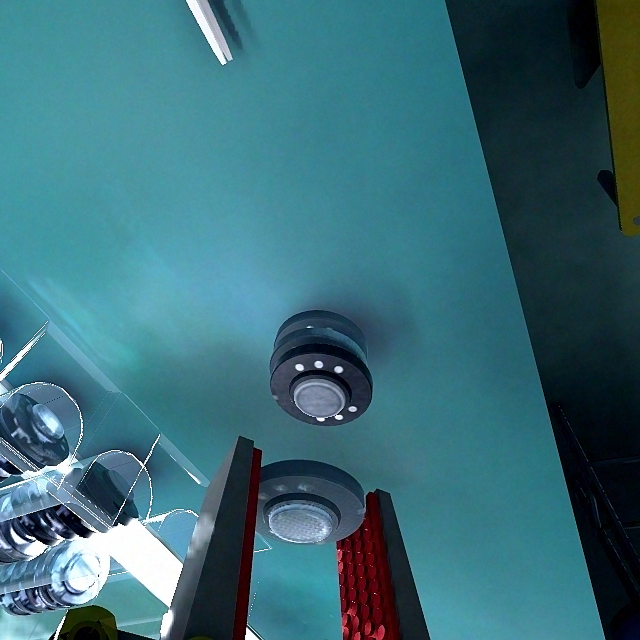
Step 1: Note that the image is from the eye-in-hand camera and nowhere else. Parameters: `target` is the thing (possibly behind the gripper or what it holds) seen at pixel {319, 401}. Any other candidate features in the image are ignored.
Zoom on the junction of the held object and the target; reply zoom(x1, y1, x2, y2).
zoom(210, 360, 420, 570)
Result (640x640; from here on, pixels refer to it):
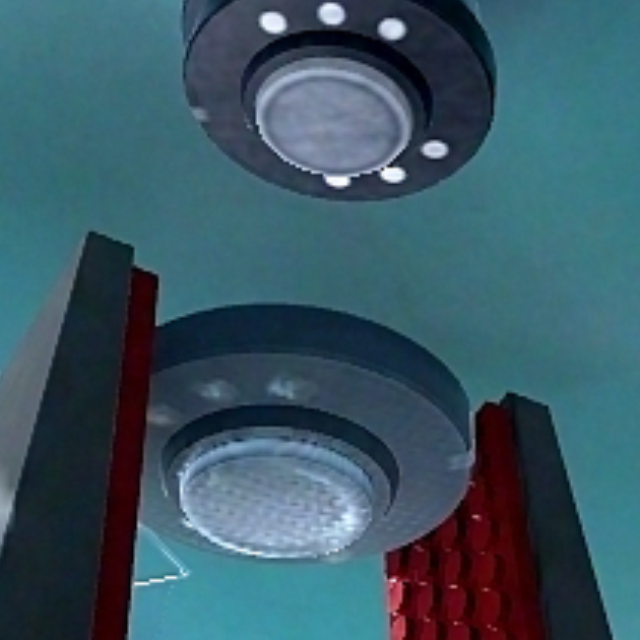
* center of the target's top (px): (332, 126)
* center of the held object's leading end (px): (283, 417)
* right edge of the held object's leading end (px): (470, 437)
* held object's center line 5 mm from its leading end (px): (280, 464)
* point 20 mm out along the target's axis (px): (307, 266)
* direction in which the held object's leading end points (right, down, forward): [0.04, -0.62, 0.78]
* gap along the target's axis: 36.2 mm
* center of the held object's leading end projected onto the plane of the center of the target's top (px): (332, 141)
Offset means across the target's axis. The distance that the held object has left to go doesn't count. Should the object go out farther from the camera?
No
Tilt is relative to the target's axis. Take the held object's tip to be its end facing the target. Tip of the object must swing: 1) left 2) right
2
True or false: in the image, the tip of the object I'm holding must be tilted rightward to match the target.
True
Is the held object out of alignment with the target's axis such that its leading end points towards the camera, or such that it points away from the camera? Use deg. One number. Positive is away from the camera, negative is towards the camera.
0
